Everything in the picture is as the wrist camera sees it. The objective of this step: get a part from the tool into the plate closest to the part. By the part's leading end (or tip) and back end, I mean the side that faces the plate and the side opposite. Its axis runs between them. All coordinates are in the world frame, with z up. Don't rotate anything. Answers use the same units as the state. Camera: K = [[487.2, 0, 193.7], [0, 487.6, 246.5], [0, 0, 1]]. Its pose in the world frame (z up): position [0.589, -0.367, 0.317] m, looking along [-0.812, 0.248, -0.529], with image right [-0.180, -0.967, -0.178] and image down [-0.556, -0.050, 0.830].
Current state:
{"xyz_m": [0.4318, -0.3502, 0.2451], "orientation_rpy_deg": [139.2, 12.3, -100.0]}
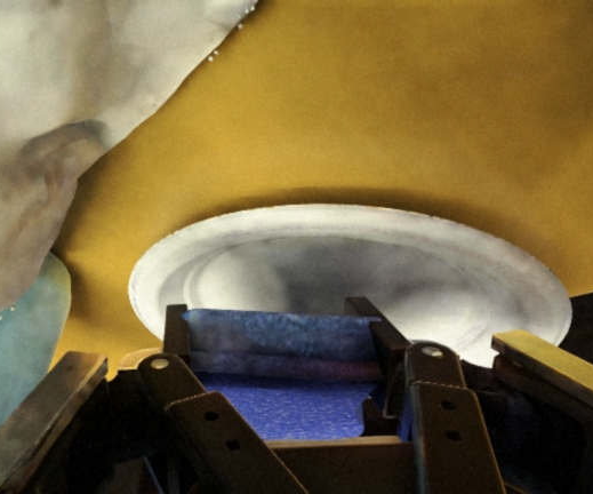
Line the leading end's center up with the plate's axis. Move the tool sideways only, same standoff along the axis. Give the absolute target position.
[0.4161, -0.3686, 0.2451]
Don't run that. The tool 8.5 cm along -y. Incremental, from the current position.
[0.0000, -0.0850, 0.0000]
